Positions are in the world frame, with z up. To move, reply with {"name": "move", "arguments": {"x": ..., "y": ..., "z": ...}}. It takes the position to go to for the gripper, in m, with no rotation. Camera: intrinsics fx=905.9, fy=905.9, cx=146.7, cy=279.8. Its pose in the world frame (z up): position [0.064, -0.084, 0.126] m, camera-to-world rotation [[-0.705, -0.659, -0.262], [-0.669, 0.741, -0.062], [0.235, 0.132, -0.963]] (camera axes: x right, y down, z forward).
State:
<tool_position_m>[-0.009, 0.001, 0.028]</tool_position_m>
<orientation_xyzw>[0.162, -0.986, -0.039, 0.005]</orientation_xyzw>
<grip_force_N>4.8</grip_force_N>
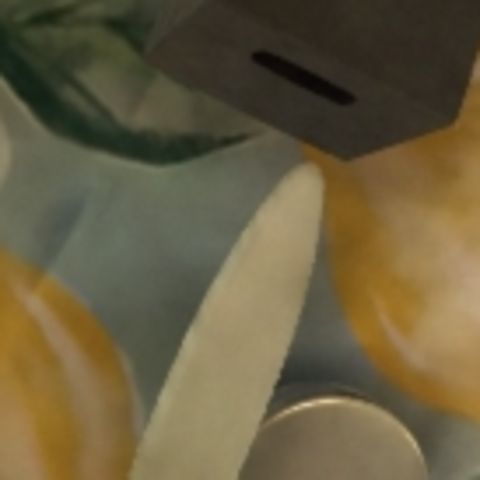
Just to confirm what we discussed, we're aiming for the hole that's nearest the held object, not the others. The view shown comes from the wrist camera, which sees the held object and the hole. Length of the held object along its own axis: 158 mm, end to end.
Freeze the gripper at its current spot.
{"name": "move", "arguments": {"x": -0.009, "y": 0.001, "z": 0.028}}

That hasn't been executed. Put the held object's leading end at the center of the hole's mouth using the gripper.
{"name": "move", "arguments": {"x": -0.001, "y": -0.005, "z": 0.029}}
